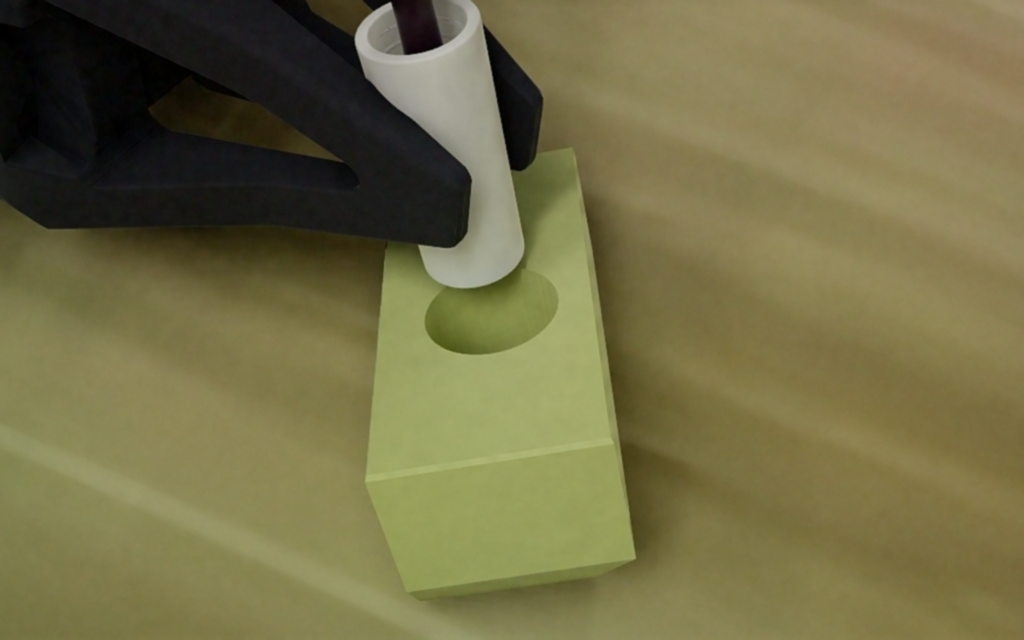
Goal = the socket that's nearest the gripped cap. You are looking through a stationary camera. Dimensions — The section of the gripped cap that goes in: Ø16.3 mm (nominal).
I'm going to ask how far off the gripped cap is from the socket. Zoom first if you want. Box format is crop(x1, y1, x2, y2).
crop(90, 0, 670, 580)
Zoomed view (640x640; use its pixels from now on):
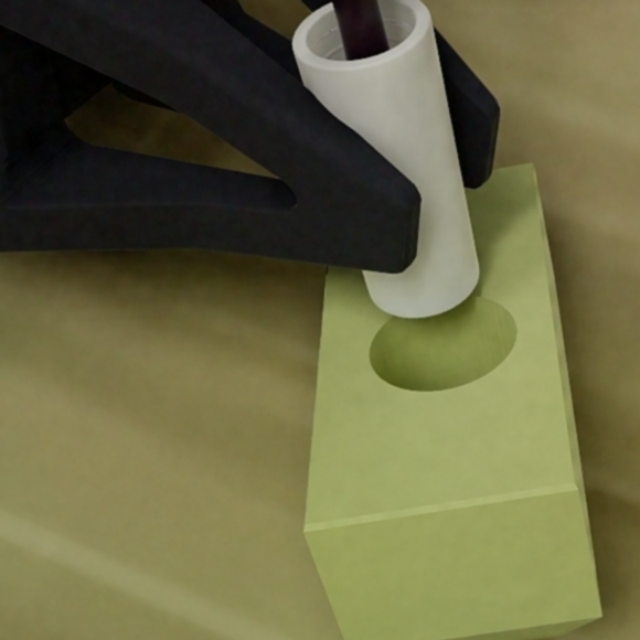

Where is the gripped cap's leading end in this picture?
(424, 280)

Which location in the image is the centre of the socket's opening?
(442, 341)

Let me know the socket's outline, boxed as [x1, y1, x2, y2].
[369, 295, 517, 391]

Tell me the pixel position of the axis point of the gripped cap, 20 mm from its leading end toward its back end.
(395, 166)

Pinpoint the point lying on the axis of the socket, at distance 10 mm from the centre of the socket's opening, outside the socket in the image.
(427, 282)

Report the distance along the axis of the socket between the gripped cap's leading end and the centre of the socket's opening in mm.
2.8 mm

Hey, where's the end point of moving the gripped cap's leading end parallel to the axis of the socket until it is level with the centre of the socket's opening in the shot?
(428, 296)

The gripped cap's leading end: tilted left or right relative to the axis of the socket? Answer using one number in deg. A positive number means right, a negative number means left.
0

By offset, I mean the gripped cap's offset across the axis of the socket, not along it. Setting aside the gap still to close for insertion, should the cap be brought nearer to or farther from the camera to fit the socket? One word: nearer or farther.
nearer

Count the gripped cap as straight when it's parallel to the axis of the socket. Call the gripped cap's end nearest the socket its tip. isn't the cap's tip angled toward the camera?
no
